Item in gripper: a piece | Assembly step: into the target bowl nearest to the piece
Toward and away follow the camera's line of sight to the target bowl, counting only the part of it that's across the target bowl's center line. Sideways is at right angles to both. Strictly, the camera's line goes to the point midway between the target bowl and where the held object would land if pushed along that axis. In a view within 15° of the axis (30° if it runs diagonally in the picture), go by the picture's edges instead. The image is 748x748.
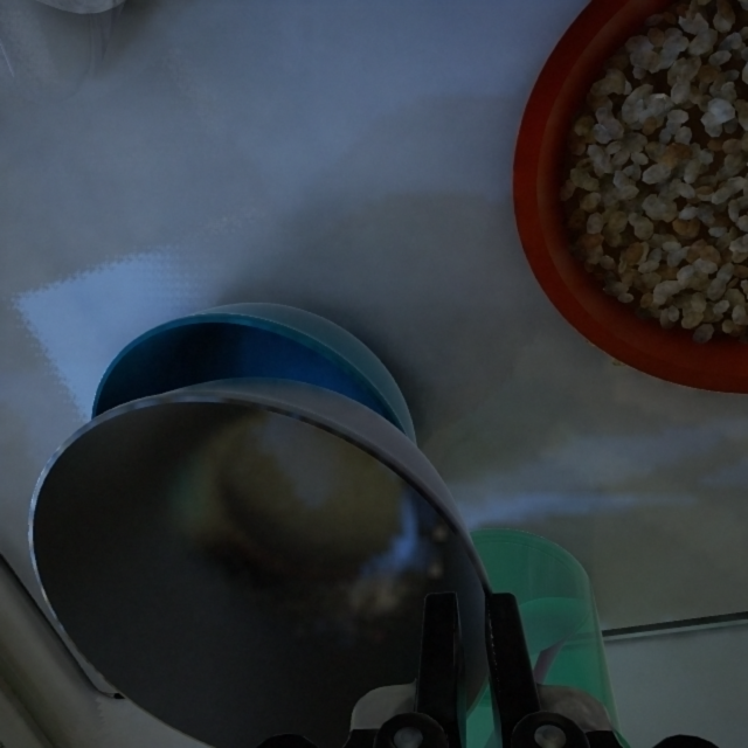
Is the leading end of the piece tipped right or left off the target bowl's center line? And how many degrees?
1° left
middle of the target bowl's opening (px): (247, 476)
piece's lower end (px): (306, 494)
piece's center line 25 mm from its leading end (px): (280, 545)
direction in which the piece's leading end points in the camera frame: [0.20, -0.40, 0.90]
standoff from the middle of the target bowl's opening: 3 mm
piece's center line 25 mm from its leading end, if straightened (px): (278, 545)
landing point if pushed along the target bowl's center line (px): (309, 489)
